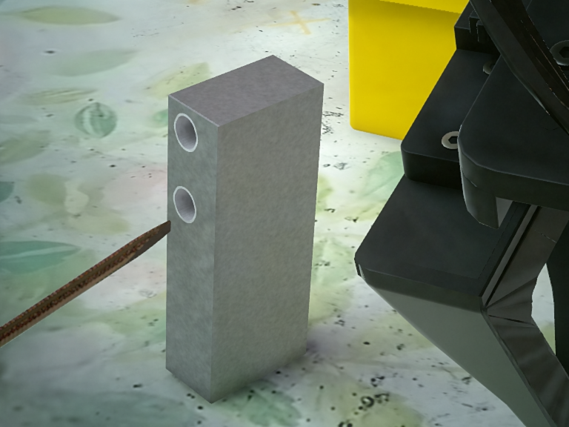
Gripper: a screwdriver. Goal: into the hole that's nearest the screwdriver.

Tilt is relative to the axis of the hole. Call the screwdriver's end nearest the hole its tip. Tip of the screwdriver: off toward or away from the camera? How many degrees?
Toward, 8°
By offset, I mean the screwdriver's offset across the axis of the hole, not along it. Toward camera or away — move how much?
7 mm toward the camera.
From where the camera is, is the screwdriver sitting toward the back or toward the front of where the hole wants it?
back
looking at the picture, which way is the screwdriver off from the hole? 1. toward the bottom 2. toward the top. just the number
1
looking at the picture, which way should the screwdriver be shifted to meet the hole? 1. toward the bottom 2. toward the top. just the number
2
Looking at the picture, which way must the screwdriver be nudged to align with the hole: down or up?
Up
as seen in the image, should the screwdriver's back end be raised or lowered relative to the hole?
it should be raised.
